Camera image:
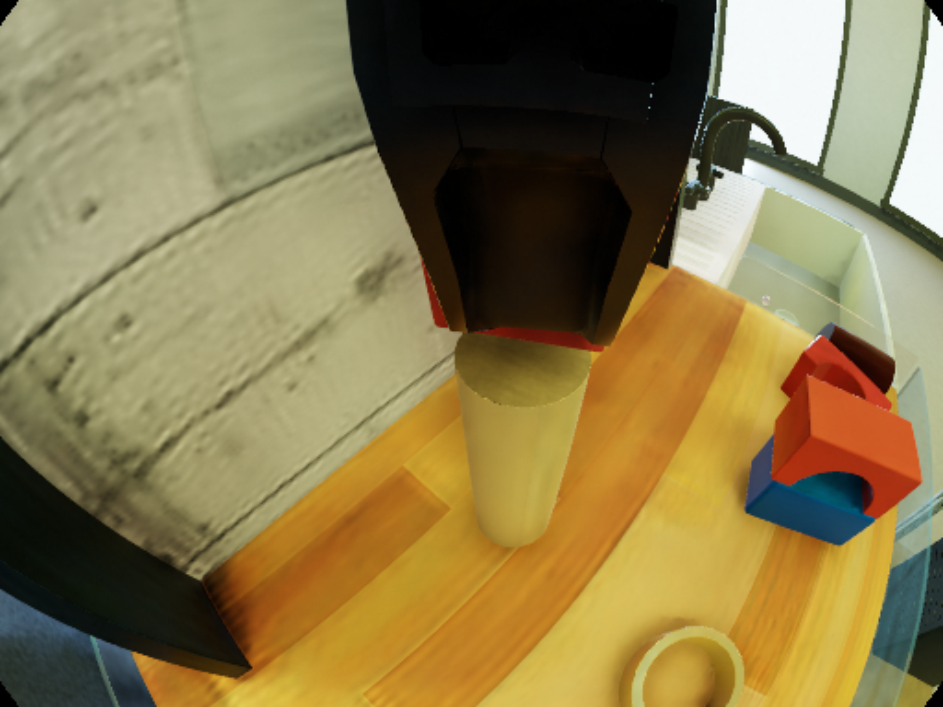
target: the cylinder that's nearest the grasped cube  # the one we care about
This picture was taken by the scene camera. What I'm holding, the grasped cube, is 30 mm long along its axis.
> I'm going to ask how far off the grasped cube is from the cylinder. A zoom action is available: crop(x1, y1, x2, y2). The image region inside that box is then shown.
crop(390, 240, 640, 490)
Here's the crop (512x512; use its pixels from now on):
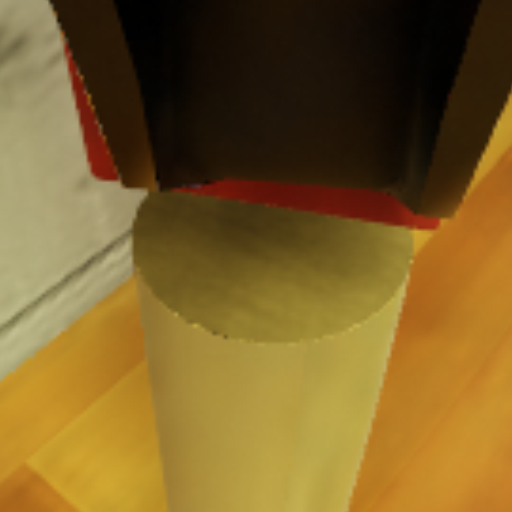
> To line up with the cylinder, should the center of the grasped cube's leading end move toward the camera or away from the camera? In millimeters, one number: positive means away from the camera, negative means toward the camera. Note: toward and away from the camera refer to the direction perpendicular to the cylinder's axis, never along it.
-3.2
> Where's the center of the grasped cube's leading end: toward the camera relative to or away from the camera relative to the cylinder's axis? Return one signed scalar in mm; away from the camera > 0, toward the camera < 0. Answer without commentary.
+3.2
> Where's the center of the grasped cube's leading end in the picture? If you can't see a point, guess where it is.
(293, 102)
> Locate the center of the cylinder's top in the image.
(272, 230)
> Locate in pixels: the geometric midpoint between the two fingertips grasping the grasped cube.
(277, 39)
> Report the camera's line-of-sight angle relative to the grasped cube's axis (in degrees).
53 degrees
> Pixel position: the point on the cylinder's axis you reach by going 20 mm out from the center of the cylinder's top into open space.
(278, 67)
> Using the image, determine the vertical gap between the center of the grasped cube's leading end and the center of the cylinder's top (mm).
14.0 mm
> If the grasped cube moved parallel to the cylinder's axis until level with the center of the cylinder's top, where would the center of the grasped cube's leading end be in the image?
(288, 209)
